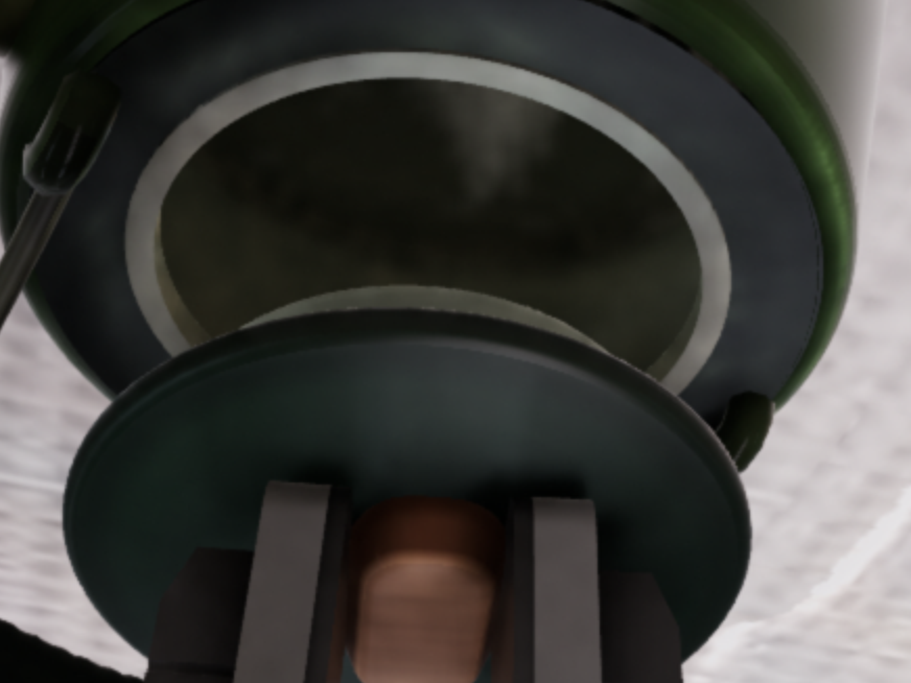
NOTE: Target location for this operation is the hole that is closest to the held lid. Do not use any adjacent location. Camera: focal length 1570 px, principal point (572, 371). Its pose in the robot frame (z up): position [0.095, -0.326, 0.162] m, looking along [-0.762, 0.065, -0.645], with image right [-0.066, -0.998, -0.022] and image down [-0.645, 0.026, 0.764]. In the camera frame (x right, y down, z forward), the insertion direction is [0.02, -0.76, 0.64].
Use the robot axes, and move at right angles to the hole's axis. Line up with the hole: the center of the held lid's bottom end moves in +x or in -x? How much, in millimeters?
+x, 7 mm
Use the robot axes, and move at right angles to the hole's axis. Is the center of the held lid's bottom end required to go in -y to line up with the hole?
Yes
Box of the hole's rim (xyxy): [151, 78, 703, 458]
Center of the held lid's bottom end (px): (418, 456)
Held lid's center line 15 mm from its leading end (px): (410, 585)
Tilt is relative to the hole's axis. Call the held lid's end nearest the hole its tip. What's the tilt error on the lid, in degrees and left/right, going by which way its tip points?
2° left
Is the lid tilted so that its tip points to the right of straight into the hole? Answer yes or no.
no
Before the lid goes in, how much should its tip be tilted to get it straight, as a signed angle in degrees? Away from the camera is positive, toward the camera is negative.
-3°
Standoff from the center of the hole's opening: 15 mm
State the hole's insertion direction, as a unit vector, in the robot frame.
[0.00, 0.00, -1.00]
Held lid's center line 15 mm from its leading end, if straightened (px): (404, 589)
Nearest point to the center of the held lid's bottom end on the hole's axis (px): (416, 413)
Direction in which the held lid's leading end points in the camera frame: [-0.02, -0.73, 0.68]
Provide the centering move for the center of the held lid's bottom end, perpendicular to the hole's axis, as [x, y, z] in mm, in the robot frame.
[6.6, -0.7, 0.0]
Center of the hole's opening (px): (429, 294)
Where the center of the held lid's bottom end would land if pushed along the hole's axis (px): (431, 338)
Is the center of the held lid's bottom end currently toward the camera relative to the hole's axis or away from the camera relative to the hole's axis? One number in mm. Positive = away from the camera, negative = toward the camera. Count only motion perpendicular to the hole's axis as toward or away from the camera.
+7
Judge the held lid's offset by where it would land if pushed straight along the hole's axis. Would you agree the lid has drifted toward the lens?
No
